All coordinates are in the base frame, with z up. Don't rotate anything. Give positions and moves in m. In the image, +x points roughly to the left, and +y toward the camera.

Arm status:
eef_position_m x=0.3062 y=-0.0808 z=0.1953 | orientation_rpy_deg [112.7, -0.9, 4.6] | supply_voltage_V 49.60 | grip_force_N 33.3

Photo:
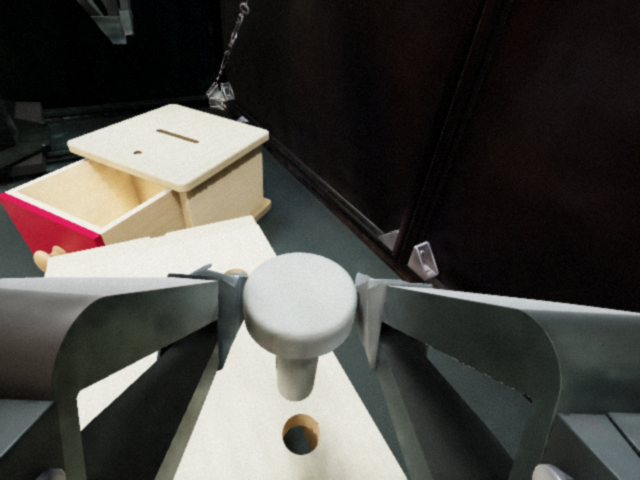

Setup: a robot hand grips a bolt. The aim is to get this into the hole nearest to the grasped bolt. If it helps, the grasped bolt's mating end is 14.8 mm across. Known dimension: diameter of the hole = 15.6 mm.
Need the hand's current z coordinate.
0.1953
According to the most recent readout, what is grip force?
33.3 N
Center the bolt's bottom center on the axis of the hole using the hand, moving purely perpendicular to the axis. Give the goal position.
x=0.3015 y=-0.0708 z=0.1953
